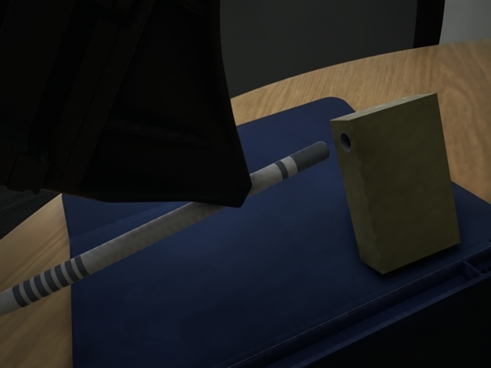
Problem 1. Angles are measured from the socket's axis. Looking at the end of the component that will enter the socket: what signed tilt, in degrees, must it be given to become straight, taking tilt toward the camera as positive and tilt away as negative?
2.8°

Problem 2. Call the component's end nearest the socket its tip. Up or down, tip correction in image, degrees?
Down 7.0°

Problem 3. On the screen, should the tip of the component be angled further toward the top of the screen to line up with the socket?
No

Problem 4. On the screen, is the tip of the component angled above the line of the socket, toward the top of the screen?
Yes

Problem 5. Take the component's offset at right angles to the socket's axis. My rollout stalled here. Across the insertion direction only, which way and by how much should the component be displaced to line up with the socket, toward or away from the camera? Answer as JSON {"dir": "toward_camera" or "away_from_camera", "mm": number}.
{"dir": "away_from_camera", "mm": 6.8}

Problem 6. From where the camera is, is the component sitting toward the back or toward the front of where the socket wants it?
front
